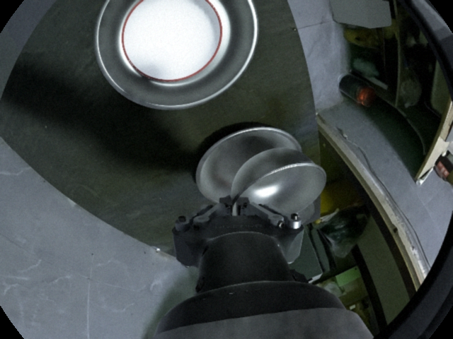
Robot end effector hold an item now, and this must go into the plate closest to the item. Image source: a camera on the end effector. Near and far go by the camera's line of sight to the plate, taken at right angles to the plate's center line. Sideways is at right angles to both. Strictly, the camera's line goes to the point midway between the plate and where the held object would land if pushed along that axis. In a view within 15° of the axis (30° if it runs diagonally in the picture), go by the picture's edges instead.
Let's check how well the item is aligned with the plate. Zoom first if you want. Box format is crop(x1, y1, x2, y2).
crop(160, 30, 400, 270)
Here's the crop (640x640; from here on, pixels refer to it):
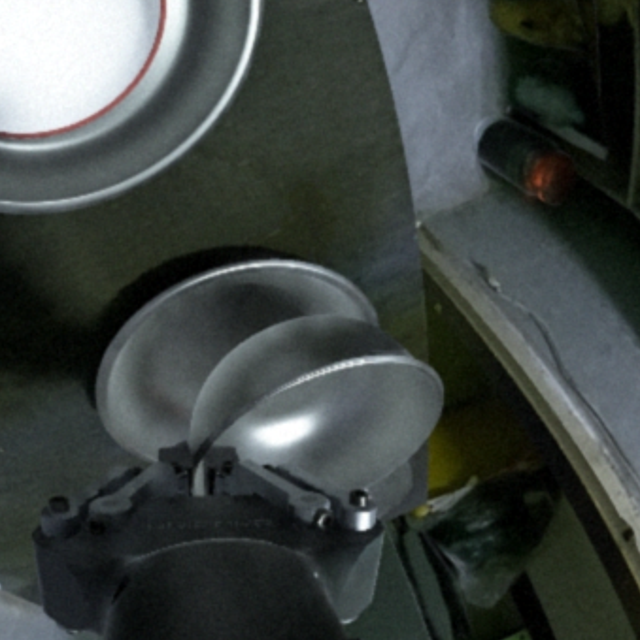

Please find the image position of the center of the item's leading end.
[286, 374]

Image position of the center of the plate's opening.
[246, 389]

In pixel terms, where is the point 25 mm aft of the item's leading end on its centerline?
[303, 411]

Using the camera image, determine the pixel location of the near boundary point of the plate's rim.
[199, 287]

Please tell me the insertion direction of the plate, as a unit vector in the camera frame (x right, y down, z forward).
[-0.16, -0.69, 0.70]

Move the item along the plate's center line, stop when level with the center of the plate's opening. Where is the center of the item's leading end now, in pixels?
[278, 354]

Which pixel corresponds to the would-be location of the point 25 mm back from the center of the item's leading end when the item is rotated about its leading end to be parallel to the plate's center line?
[302, 410]

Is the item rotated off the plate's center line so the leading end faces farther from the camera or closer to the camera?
Closer

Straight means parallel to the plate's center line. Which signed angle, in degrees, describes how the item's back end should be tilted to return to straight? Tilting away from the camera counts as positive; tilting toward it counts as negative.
-3°

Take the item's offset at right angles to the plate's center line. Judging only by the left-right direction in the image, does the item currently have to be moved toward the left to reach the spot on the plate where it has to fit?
Yes

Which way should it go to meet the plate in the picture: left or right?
Left

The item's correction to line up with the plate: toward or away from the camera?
Away

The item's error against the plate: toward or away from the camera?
Toward
